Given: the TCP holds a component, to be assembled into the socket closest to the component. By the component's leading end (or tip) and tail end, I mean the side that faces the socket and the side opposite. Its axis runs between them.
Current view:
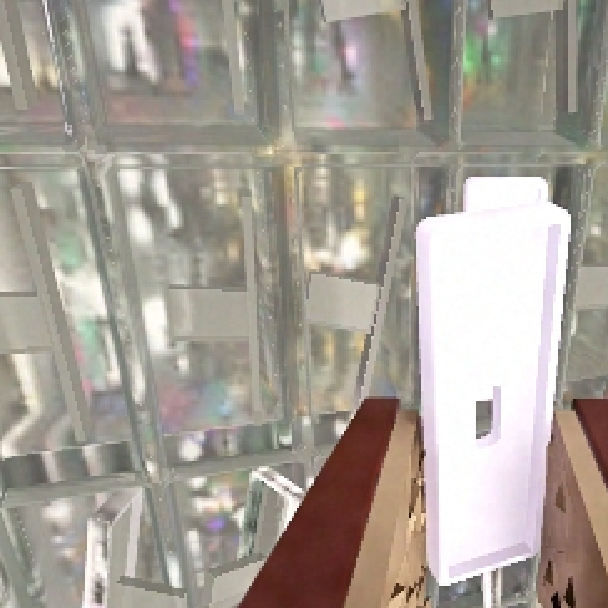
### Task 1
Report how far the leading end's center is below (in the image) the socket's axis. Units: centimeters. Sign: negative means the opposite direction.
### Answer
-0.59
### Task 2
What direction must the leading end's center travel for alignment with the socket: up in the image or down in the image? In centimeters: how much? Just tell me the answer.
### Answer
Down, 0.59 cm
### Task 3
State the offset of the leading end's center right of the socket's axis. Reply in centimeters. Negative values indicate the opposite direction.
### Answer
-0.46
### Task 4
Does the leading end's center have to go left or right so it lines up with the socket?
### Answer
Right
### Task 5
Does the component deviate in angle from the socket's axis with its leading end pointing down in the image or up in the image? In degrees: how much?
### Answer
Up, 4°
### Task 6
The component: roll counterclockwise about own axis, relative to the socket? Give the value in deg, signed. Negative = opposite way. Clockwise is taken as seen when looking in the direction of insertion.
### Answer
5
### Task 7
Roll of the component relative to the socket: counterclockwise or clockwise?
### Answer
Counterclockwise
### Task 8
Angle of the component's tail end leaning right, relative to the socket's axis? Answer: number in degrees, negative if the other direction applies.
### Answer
1
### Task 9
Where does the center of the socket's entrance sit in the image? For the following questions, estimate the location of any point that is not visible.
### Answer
(376, 315)
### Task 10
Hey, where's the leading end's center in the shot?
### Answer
(480, 409)
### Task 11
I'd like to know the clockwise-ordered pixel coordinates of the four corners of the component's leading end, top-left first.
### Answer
(412, 217), (551, 197), (525, 537), (426, 570)
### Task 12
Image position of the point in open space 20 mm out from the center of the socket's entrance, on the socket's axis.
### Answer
(426, 363)
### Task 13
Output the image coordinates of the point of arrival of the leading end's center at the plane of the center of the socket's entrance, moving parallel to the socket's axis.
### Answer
(344, 279)
